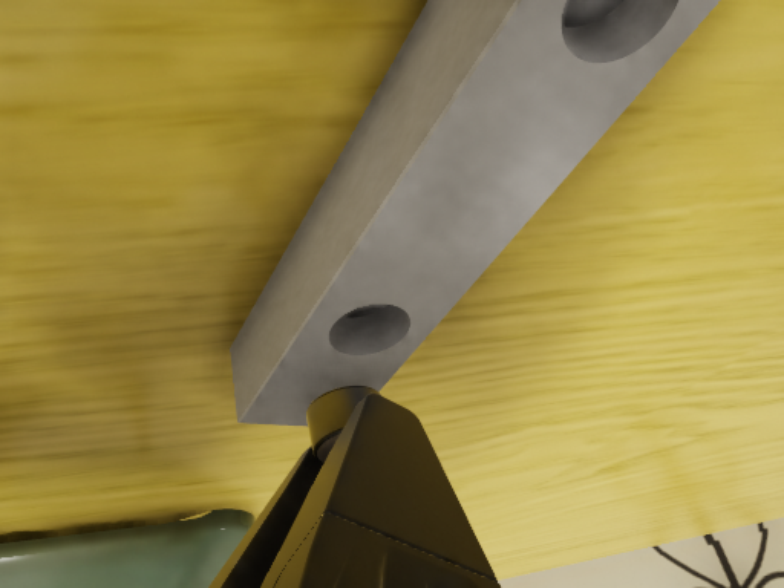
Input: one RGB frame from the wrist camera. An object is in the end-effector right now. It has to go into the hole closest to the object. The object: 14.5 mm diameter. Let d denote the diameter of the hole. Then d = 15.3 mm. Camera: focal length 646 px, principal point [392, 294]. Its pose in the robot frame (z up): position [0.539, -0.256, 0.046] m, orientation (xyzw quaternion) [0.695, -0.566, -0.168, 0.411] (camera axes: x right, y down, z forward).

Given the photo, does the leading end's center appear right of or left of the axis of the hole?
Left

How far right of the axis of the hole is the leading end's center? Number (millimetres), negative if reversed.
-7.8

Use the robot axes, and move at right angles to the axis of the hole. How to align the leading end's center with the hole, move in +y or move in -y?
-y

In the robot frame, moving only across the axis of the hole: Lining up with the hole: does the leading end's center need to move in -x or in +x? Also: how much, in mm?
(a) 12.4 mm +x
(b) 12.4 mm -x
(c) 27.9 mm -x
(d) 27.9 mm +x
a

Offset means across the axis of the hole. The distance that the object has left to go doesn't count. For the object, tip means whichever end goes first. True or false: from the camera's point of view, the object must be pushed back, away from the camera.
False

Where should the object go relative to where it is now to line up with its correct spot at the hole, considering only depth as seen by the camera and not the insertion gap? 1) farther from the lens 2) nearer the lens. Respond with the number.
2

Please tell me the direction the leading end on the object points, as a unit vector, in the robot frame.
[-0.01, 0.01, -1.00]

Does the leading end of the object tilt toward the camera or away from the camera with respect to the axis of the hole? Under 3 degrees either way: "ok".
ok

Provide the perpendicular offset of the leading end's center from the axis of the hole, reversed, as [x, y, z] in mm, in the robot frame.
[12.4, -3.3, 0.0]

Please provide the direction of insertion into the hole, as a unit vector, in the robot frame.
[0.00, 0.00, -1.00]

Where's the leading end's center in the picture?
[344, 405]

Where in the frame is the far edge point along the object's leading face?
[349, 423]

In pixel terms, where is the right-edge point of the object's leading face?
[381, 395]

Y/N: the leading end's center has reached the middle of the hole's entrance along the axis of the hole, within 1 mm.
No

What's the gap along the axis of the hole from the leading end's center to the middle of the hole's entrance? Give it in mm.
8.1 mm

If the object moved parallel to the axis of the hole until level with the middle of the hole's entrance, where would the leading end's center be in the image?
[336, 369]
